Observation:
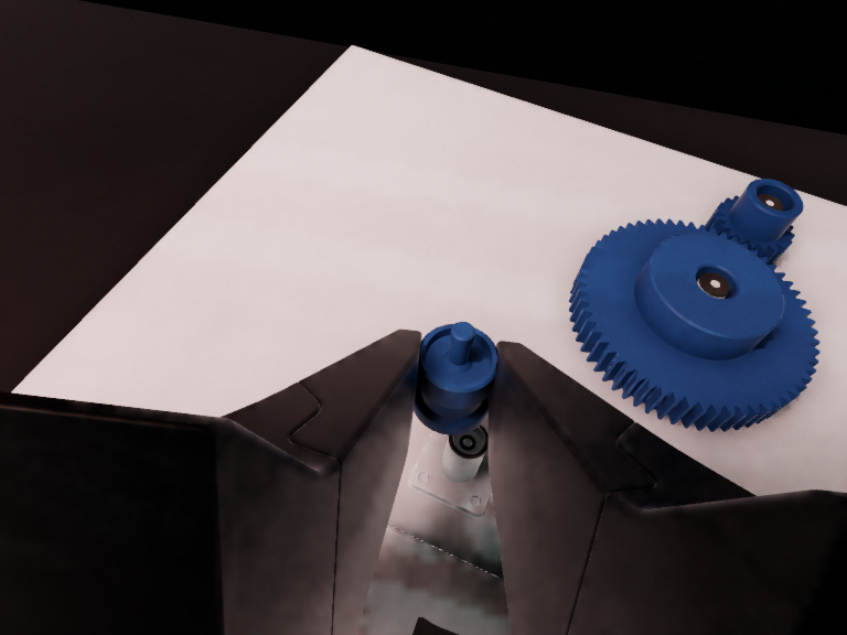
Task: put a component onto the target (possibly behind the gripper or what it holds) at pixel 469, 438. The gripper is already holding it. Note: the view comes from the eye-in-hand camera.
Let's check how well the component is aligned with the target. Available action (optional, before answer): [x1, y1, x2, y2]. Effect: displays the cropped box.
[310, 290, 540, 520]
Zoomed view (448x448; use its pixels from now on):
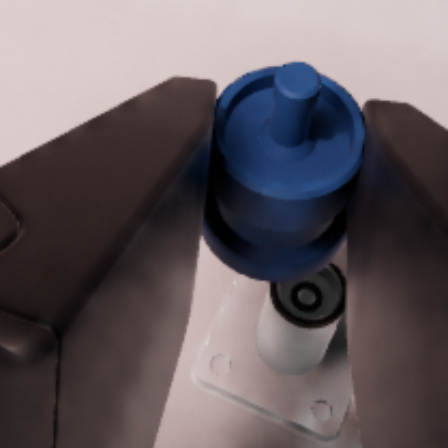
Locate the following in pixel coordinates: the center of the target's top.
[309, 288]
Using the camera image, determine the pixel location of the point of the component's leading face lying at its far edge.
[294, 151]
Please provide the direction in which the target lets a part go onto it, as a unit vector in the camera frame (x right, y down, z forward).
[-0.08, 0.56, 0.82]
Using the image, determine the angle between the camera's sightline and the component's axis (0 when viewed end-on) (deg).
29
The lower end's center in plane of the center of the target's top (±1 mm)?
No
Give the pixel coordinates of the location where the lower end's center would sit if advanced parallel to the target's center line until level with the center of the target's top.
[256, 278]
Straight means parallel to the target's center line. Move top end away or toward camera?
toward
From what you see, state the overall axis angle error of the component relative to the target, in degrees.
3
